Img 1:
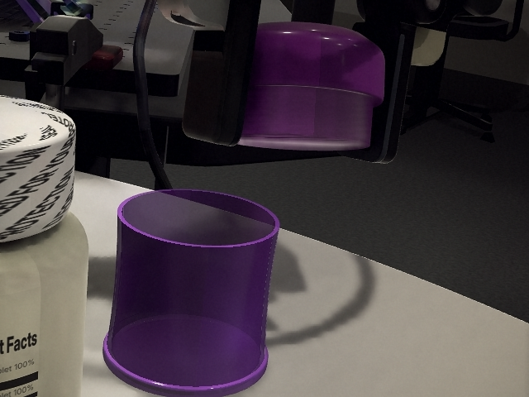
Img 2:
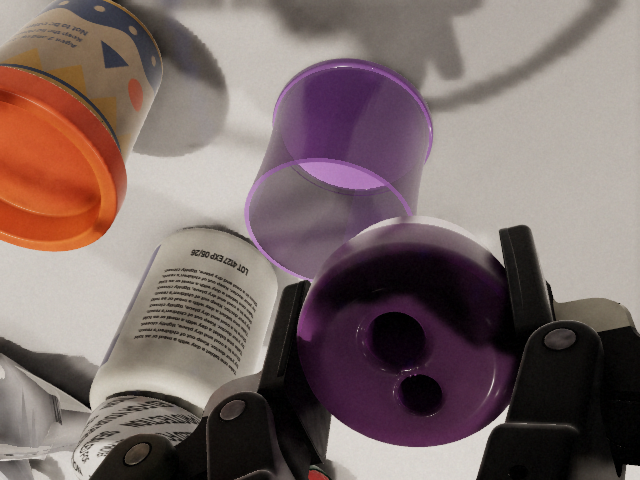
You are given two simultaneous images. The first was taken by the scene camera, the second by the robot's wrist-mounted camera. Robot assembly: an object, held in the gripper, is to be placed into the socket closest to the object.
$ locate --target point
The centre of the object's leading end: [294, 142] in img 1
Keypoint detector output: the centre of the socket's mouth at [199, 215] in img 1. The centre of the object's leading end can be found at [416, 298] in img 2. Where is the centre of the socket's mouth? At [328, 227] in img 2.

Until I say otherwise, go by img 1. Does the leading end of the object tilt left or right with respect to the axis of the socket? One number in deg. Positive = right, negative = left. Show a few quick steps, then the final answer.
Leading end at [294, 142]
20 mm back along its center line: [298, 67]
If it were straight, that would be at [304, 68]
The difference has a component of 4.6 px left
At about 3.8 px/mm, that's 4.6 / 3.8 = 1.2 mm
Its back end leans asin(1.2 / 20) = 3° that way, so its leading end points right
=> 3
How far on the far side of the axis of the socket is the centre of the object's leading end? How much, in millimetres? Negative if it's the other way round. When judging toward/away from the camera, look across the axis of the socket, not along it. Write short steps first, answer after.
Img 1: leading end at [294, 142], socket at [199, 215]
Img 2: leading end at [416, 298], socket at [328, 227]
Let g be the gap along the axis, d the offset away from img 1's camera, and s the offset to the right in img 1
s ≈ 23.1 mm
In img 1 it looks 21.8 mm out along the axis: 0.94 g + 0.35 d - 0.02 s = 21.8
In img 2 it looks 11.0 mm out along the axis: 0.7 g - 0.72 d - 0.03 s = 11.0
Solving: g = 21.8 mm, d = 5.0 mm
=> 5.0
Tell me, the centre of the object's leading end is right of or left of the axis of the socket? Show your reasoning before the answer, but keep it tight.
Leading end at [294, 142], socket at [199, 215]
Gap along the axis ≈ 21.9 mm
Pushed straight in, it lands at [284, 219]
Its miss has a component of 85.4 px right
Scale that way ≈ 3.69 px/mm
Offset = 85.4 / 3.69 = 23.1 mm
=> Right
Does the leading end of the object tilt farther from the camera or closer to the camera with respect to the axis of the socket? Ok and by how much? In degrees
21° closer
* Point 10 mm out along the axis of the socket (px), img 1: [202, 180]
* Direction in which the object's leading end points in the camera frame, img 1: [-0.05, 1.00, -0.04]
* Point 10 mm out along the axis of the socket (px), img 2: [321, 255]
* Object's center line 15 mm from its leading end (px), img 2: [411, 330]
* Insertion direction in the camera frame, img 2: [0.17, -0.69, 0.71]
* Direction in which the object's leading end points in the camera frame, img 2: [0.18, -0.38, 0.91]
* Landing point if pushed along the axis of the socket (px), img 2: [423, 232]
